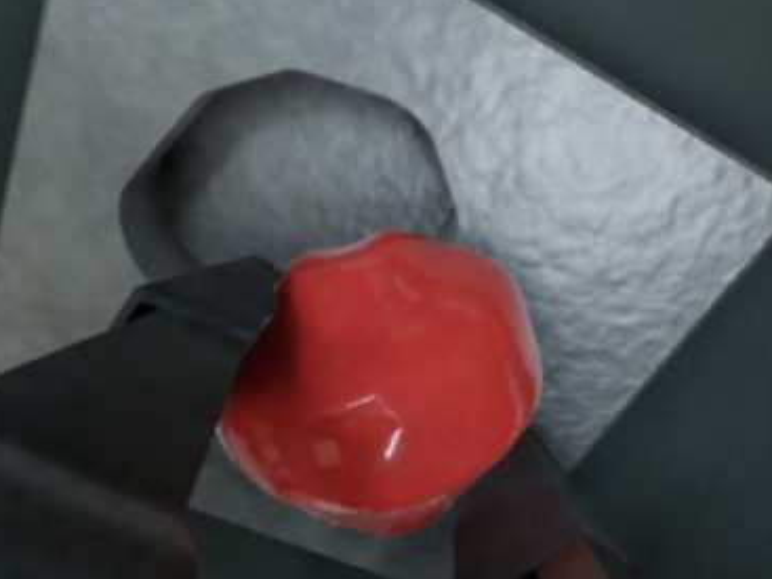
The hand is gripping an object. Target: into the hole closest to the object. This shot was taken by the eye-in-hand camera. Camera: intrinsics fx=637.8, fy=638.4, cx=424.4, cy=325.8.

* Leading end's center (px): [383, 378]
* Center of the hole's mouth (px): [297, 246]
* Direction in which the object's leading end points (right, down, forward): [-0.10, -0.49, 0.87]
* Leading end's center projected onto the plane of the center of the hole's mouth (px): [385, 351]
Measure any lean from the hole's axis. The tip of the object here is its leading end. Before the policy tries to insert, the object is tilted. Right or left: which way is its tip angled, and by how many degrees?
Left, 6 degrees
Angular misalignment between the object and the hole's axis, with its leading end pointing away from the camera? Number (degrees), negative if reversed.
3
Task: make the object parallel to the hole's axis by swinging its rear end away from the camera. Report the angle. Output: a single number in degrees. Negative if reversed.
3
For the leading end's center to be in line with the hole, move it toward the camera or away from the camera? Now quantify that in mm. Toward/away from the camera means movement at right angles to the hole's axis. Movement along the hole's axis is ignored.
Toward, 16 mm
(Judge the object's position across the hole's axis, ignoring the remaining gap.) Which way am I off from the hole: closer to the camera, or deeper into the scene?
Deeper into the scene.
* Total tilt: 6 degrees
